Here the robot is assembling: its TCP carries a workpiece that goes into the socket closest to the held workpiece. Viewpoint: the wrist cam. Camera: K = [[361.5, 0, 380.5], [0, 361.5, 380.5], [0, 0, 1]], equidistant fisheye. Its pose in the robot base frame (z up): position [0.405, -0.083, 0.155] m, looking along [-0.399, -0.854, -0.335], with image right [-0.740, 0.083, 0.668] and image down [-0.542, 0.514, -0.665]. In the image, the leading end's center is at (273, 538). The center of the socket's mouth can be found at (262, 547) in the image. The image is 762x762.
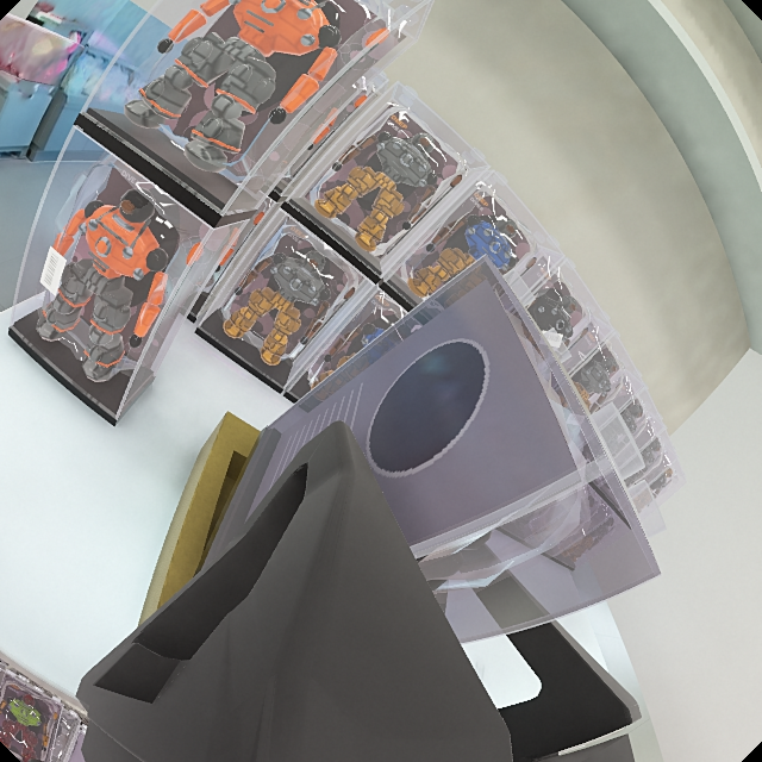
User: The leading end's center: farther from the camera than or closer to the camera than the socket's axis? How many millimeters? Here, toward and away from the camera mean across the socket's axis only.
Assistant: closer, 0.5 mm

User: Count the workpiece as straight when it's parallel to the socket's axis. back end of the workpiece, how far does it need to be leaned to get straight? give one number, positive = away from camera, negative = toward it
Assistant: +5°

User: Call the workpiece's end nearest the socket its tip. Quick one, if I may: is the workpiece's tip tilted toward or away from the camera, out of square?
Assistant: Away

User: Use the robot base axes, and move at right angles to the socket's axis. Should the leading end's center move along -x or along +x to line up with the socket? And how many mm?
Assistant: -x, 0.4 mm

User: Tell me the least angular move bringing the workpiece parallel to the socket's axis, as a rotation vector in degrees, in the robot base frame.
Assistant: [9, 5, 0]

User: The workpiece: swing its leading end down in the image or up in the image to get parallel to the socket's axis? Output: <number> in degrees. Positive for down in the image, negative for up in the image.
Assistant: 9

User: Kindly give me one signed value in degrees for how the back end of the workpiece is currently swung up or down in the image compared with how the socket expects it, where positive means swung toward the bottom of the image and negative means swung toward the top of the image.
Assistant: +9°

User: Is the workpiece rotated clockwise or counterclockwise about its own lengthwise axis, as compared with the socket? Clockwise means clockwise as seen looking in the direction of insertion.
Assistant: clockwise

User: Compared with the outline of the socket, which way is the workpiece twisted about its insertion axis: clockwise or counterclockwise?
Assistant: It's twisted clockwise.

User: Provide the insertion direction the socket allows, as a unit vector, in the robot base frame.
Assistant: [0.00, 0.00, -1.00]
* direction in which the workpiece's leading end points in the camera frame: [-0.73, 0.53, 0.44]
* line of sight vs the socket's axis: 39°
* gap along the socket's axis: 9.5 mm
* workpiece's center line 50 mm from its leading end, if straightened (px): (356, 469)
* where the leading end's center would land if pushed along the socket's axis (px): (261, 548)
